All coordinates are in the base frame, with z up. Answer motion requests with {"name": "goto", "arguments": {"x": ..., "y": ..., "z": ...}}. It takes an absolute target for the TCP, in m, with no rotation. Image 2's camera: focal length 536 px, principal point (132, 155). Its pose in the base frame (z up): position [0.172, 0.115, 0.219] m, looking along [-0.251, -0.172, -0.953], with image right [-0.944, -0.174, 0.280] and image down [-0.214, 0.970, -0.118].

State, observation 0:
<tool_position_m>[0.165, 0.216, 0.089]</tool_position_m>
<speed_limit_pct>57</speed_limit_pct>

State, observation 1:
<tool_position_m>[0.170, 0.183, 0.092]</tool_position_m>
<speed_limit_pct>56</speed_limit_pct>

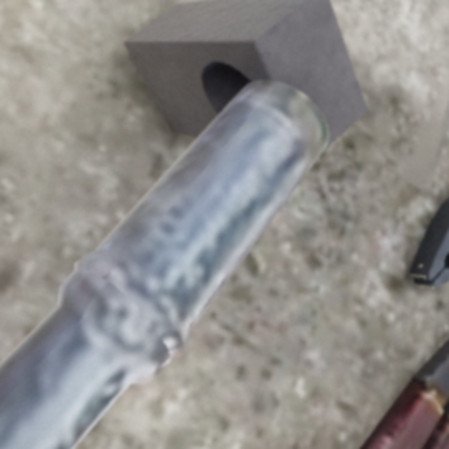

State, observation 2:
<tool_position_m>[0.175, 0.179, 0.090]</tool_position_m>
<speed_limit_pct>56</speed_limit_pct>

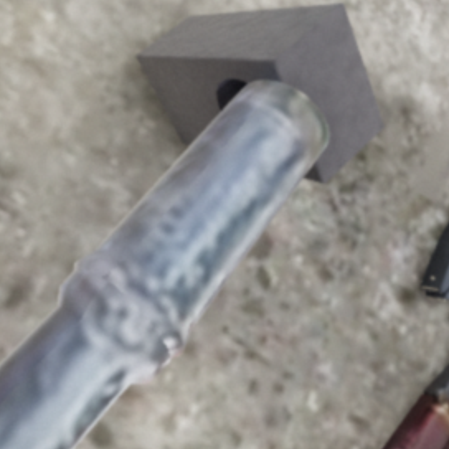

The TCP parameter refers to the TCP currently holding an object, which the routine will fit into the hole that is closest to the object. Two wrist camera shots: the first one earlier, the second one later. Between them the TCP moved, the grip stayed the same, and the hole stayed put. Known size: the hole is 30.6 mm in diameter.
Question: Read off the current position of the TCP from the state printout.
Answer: [0.175, 0.179, 0.090]

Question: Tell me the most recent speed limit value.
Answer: 56%

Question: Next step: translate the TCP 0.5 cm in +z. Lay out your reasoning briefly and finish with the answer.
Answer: Now at [0.175, 0.179, 0.090]
Move by [0.000, 0.000, 0.005]
x: 0.175 + 0.000 = 0.175
y: 0.179 + 0.000 = 0.179
z: 0.090 + 0.005 = 0.095
Answer: {"name": "goto", "arguments": {"x": 0.175, "y": 0.179, "z": 0.095}}
